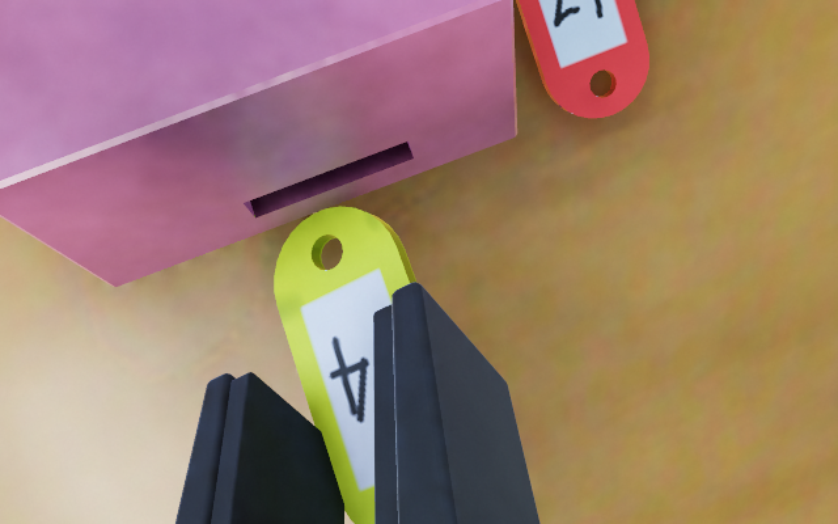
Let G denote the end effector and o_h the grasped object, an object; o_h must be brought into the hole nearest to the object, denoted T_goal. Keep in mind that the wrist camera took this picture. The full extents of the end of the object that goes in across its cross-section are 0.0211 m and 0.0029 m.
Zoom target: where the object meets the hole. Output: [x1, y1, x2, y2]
[210, 30, 600, 420]
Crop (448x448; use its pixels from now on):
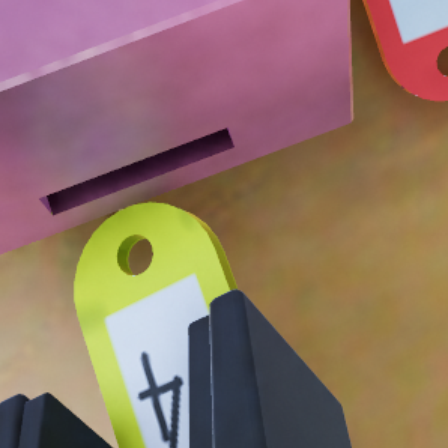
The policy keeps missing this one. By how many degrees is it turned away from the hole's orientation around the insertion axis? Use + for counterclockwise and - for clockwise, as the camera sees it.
19°
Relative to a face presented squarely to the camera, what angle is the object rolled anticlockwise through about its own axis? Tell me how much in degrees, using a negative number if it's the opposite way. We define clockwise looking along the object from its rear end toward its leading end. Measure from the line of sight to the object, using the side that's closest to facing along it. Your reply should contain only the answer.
+25
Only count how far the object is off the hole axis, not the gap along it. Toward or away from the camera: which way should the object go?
Toward the camera
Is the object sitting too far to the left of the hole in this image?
Yes
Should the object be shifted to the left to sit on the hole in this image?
No
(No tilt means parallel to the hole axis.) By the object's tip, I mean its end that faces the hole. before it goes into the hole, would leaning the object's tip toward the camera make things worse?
yes
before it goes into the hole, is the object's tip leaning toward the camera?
yes
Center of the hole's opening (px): [138, 172]
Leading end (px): [125, 212]
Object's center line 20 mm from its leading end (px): [173, 353]
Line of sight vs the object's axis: 68°
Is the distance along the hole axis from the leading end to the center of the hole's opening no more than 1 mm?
Yes
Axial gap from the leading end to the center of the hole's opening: 0.1 mm
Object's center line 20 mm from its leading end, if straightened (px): [173, 352]
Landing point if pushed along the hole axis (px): [125, 212]
